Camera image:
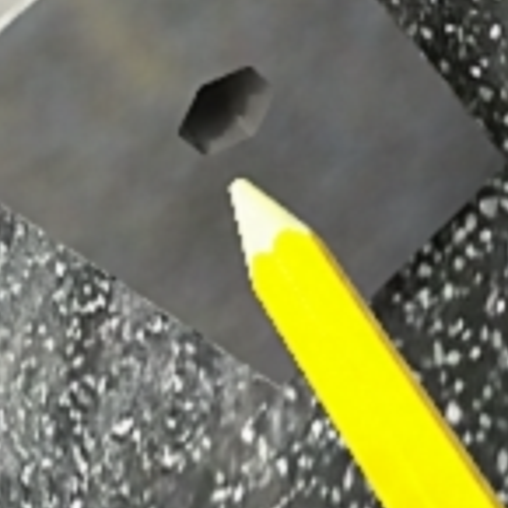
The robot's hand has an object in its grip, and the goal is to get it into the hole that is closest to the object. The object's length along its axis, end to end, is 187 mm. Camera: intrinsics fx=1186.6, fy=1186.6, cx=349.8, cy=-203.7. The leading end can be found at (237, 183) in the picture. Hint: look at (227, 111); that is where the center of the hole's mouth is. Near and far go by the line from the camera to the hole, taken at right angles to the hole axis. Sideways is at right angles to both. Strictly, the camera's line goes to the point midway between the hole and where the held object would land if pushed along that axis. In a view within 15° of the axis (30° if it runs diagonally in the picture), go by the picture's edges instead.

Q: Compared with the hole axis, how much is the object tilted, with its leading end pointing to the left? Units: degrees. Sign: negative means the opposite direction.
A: -1

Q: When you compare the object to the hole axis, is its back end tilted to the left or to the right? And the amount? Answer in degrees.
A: 1° left

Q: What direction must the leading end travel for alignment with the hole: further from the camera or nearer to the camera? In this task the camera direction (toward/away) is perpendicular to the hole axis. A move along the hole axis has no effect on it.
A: nearer

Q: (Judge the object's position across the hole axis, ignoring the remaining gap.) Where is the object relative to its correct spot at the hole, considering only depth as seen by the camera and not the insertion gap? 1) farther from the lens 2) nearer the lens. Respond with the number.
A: 1
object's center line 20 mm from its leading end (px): (336, 339)
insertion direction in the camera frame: [-0.52, -0.41, 0.75]
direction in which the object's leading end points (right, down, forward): [-0.50, -0.41, 0.76]
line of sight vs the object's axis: 50°
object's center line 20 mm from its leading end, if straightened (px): (342, 336)
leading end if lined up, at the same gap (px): (255, 148)
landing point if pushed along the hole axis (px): (210, 145)
